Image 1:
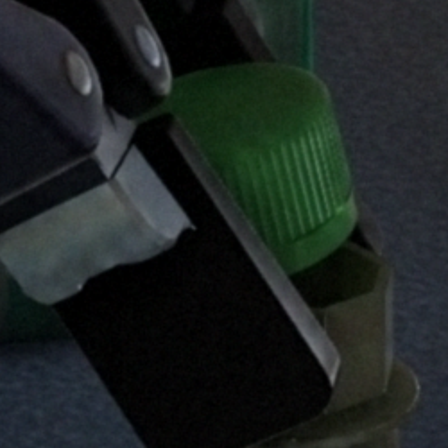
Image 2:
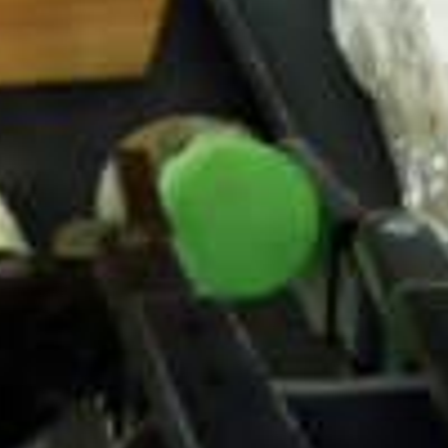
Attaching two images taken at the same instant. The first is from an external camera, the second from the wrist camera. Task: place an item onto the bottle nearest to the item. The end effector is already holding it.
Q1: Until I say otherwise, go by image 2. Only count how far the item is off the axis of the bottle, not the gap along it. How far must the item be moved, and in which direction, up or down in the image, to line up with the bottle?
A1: 6.7 mm up

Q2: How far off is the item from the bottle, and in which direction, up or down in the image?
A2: 6.7 mm down

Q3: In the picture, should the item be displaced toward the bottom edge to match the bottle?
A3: No

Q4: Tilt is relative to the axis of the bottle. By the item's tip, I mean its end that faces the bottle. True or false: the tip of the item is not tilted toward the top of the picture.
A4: False

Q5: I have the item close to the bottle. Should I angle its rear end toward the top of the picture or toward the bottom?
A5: Top

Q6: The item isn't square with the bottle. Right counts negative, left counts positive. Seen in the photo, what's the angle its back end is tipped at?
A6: -3°

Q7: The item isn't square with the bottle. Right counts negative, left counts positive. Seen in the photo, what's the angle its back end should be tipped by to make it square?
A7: 3°

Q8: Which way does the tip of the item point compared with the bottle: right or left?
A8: Left
